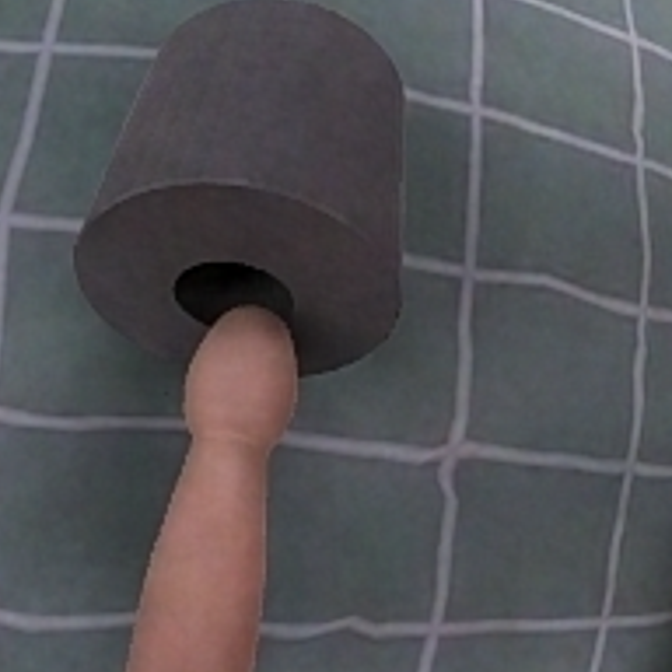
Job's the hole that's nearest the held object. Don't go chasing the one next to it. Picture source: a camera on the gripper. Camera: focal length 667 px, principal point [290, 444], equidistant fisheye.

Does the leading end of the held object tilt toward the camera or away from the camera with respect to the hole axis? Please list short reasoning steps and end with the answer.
If it were straight, the held object would be seen about 56° from end-on
It's seen about 64° from end-on
Its tail end leans 64 - 56 = 8° away from the camera, so its leading end points toward the camera
=> toward

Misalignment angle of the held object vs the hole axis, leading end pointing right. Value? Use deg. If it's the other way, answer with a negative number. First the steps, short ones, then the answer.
Leading end at [256, 312]
30 mm back along its center line: [213, 534]
If it were straight, that would be at [220, 529]
The difference has a component of 5.3 px left
At about 8.46 px/mm, that's 5.3 / 8.46 = 0.6 mm
Its tail end leans asin(0.6 / 30) = 1° that way, so its leading end points right
=> 1

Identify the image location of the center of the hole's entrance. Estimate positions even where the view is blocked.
[233, 299]

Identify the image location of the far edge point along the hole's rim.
[228, 331]

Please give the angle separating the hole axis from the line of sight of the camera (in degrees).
56

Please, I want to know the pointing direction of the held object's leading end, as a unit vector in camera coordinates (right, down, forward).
[0.16, -0.95, 0.26]

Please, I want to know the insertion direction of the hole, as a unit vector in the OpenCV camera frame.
[0.12, -0.91, 0.39]

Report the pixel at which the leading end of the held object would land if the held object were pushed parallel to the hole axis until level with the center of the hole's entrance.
[258, 304]
